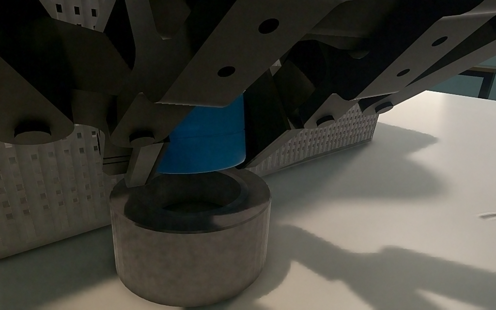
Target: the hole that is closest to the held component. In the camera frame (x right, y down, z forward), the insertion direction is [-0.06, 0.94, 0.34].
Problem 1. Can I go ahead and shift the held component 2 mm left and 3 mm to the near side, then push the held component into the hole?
No. That move goes the wrong way. Swing the held component's back end 5.4° right and 11.4° to the near side, pivoting on its lower end. Move the held component 2 mm left and 3 mm to the far side. Then slide it straight in.
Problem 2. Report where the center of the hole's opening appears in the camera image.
(193, 187)
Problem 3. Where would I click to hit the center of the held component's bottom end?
(198, 164)
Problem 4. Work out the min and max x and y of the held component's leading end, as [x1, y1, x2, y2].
[149, 155, 245, 175]
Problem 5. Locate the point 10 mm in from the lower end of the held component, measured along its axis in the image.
(196, 135)
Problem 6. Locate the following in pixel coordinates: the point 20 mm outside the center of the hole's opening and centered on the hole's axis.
(193, 134)
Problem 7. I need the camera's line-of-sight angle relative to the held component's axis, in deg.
79.5
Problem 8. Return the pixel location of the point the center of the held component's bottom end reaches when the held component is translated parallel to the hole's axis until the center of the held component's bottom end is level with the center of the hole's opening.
(198, 191)
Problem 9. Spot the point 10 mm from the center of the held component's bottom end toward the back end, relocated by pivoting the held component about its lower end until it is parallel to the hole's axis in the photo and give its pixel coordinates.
(199, 136)
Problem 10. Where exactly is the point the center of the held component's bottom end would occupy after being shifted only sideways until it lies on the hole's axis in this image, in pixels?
(193, 160)
